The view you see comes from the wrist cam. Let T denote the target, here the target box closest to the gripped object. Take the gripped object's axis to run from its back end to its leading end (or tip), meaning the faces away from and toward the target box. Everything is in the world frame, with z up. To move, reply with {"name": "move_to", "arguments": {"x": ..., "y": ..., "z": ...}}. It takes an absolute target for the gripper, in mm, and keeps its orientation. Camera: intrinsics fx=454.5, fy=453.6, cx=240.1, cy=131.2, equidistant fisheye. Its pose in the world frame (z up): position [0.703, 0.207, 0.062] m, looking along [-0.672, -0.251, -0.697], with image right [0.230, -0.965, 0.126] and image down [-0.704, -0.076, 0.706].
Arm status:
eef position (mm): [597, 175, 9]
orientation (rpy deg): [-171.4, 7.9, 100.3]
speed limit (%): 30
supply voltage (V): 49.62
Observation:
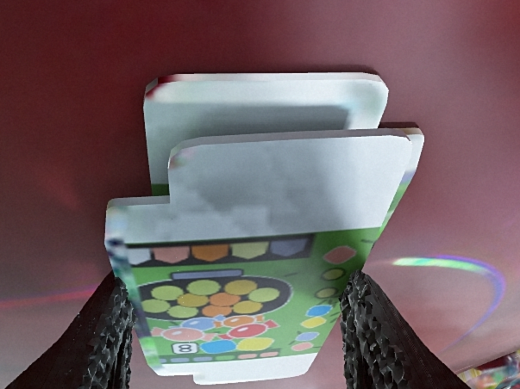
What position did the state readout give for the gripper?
[597, 175, 9]
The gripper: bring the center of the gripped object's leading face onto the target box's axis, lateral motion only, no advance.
{"name": "move_to", "arguments": {"x": 605, "y": 167, "z": 9}}
